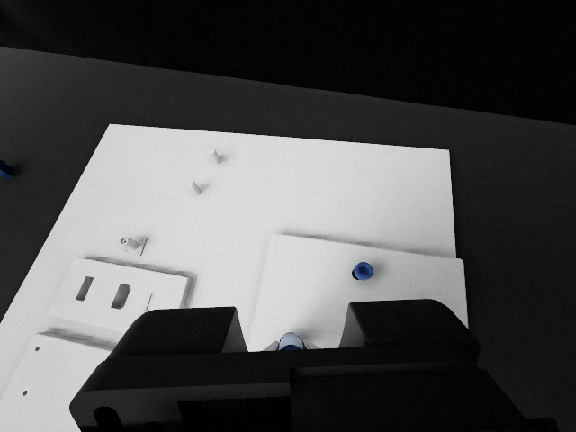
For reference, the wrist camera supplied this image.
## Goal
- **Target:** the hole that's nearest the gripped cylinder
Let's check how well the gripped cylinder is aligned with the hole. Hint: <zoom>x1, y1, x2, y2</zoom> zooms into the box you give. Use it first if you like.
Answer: <zoom>250, 300, 350, 400</zoom>
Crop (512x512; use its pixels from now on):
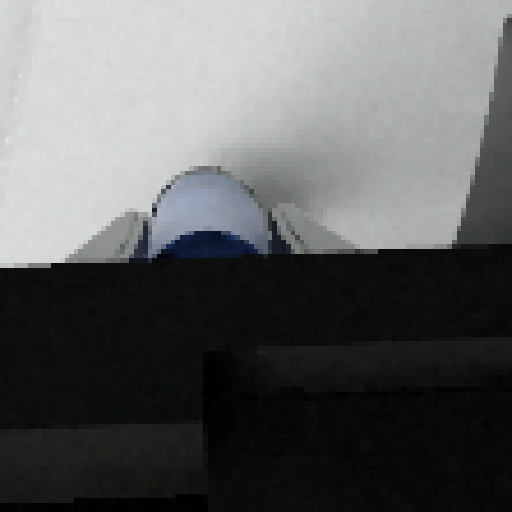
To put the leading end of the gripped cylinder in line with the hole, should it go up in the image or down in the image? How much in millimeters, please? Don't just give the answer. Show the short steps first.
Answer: Leading end at (209,233), hole at (206,233)
Gap along the axis ≈ 1.2 mm
Pushed straight in, it lands at (210,232)
Its miss has a component of 0.9 px up in the image
Scale that way ≈ 8.0 px/mm
Offset = 0.9 / 8.0 = 0.1 mm
Final answer: down, 0.1 mm
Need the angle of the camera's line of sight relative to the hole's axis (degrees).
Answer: 8 degrees
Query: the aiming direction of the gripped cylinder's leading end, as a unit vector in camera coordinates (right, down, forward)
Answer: [0.01, 0.33, 0.94]
